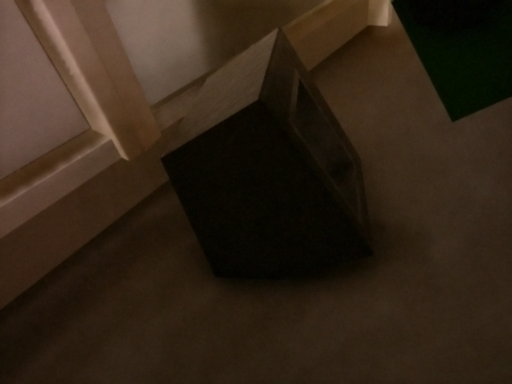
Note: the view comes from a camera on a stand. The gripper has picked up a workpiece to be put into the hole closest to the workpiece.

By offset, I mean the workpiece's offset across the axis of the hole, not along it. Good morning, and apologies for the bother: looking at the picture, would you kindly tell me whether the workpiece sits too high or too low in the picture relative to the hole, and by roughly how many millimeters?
Too high, by 15.4 mm

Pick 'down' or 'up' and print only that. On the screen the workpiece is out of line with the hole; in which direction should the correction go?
down

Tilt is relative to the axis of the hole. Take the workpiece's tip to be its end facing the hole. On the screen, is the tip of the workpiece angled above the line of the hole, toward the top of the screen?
No

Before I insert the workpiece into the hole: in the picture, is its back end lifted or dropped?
Lifted

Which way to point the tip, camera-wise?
Toward the camera.
